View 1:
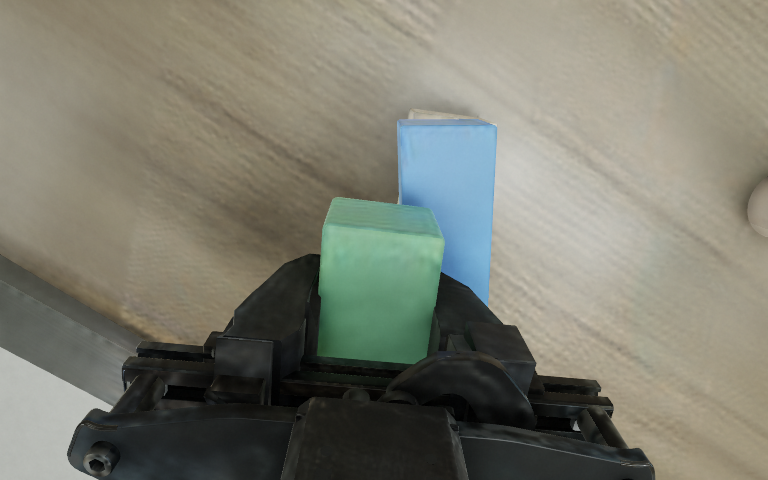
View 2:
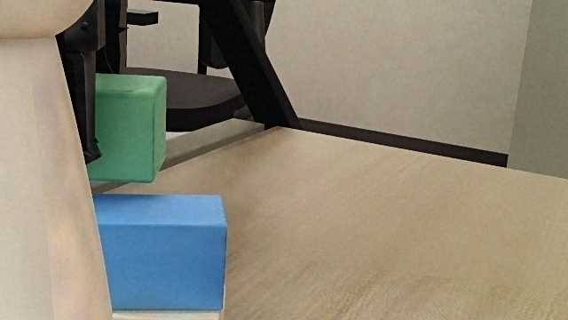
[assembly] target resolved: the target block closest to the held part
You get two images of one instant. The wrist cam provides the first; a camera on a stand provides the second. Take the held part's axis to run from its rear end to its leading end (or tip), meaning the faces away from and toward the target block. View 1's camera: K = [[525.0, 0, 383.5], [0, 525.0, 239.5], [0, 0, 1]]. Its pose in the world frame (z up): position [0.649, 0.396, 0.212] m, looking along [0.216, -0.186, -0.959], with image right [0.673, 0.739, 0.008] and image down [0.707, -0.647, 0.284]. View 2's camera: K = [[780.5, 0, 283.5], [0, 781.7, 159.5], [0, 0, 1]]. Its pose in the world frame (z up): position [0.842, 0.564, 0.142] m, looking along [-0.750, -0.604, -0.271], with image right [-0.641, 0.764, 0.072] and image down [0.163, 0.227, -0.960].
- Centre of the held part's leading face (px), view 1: [373, 293]

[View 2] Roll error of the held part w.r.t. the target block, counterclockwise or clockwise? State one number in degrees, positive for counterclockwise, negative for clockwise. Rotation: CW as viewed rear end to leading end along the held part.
-8

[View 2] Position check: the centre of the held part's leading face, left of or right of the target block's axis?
Left

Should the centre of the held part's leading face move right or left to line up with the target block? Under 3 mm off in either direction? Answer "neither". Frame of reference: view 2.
Right
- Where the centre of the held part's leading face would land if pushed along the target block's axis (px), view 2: [73, 183]
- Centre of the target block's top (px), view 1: [448, 222]
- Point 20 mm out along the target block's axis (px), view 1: [457, 241]

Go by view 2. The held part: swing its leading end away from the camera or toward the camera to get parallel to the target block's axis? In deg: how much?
0°
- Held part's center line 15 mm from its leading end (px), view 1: [372, 314]
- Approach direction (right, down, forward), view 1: [-0.01, -0.28, 0.96]
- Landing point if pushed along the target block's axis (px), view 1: [373, 286]
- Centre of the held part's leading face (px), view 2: [73, 167]

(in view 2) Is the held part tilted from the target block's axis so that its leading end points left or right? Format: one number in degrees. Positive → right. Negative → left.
1
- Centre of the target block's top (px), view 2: [132, 207]
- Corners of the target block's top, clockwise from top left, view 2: [41, 191], [221, 194], [230, 224], [28, 222]
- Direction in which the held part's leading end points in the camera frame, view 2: [-0.06, 0.96, 0.28]
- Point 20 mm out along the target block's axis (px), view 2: [133, 145]

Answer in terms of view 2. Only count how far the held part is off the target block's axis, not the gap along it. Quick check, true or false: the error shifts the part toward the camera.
False

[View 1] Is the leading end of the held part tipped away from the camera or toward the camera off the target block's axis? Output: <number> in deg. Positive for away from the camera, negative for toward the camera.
-1

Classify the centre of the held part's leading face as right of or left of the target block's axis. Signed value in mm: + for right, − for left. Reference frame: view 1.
-26
